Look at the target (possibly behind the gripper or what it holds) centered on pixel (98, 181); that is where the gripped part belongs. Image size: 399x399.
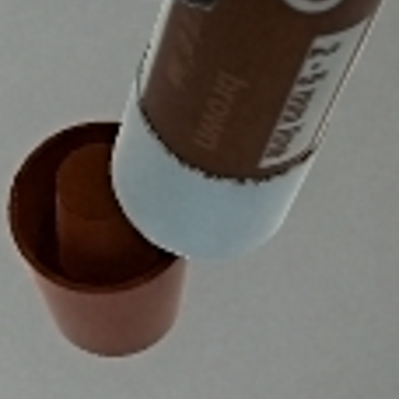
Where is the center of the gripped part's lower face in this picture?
(200, 180)
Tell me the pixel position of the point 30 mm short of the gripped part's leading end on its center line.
(266, 16)
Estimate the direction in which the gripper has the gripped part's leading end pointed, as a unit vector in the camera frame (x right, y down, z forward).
[-0.16, 0.34, 0.93]
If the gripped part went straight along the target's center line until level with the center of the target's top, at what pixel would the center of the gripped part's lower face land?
(201, 191)
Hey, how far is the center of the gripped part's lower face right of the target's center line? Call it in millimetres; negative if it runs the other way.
9.8
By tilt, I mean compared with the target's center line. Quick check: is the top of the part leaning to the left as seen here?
No.
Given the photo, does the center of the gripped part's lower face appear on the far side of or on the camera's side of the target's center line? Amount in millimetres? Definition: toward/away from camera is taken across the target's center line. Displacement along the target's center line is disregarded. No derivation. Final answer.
camera's side, 2.0 mm
